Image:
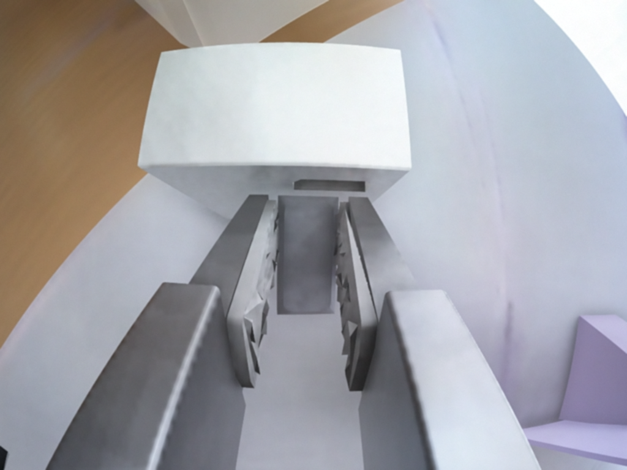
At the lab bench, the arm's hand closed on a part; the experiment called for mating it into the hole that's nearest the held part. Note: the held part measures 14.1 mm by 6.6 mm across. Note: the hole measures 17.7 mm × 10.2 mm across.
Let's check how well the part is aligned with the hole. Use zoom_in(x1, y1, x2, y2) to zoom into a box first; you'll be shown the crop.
zoom_in(200, 140, 390, 330)
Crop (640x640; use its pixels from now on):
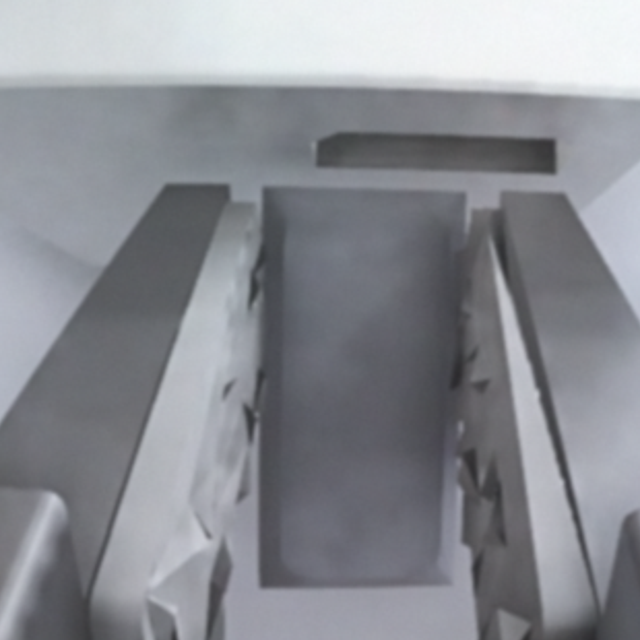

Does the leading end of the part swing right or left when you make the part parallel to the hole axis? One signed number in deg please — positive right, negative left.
-0.5

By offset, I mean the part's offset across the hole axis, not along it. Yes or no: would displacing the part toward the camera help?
Yes

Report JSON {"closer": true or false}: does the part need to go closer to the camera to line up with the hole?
{"closer": true}

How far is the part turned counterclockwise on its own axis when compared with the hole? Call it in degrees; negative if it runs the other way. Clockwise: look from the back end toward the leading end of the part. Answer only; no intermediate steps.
-6.1

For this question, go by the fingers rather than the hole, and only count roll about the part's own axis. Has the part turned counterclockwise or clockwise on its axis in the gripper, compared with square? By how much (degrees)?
7.4° clockwise

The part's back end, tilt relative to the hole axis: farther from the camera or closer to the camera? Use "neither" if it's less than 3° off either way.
Farther
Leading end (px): (363, 189)
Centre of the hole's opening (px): (443, 154)
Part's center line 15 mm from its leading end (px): (358, 402)
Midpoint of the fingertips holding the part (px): (361, 299)
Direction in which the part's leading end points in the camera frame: [0.02, -1.00, -0.08]
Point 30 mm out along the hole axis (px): (436, 599)
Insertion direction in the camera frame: [0.02, -1.00, 0.09]
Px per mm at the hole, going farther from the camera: 3.6
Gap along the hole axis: 2.1 mm
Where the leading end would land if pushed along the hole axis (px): (364, 160)
